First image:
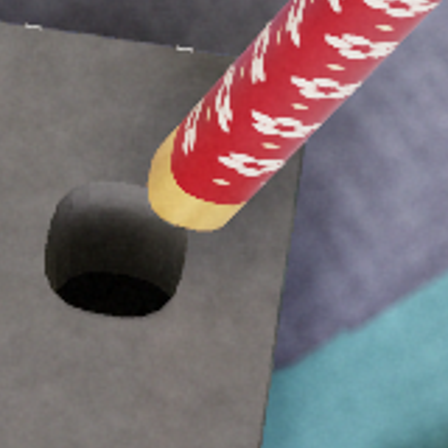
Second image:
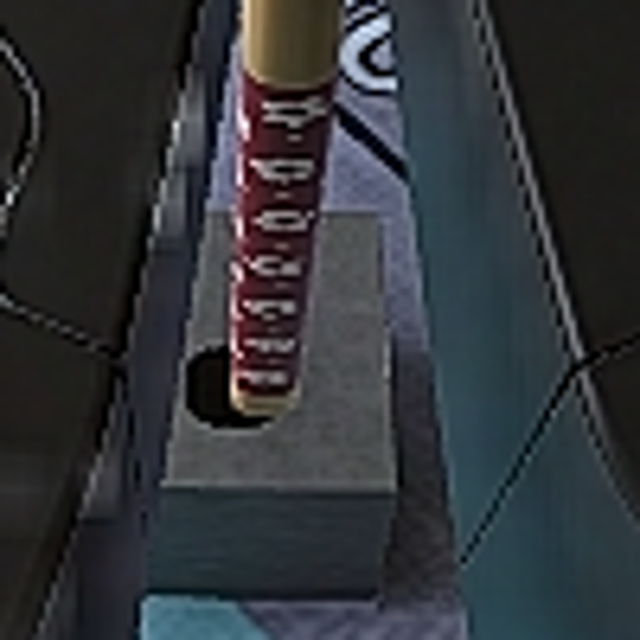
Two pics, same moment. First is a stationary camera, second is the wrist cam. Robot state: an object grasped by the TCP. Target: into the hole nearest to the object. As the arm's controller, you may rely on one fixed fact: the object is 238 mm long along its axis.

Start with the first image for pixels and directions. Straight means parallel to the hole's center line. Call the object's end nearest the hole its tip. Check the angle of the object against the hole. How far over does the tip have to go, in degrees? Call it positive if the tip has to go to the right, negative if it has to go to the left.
+12°

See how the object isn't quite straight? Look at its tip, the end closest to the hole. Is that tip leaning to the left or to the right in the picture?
Left

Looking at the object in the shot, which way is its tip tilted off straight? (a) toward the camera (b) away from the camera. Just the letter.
b

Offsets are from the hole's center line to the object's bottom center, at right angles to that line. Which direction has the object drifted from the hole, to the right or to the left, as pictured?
It has drifted to the right.

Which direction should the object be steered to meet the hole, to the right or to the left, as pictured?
It should be steered to the left.

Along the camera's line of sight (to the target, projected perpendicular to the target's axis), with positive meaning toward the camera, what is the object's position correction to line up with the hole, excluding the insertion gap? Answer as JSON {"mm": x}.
{"mm": 3}
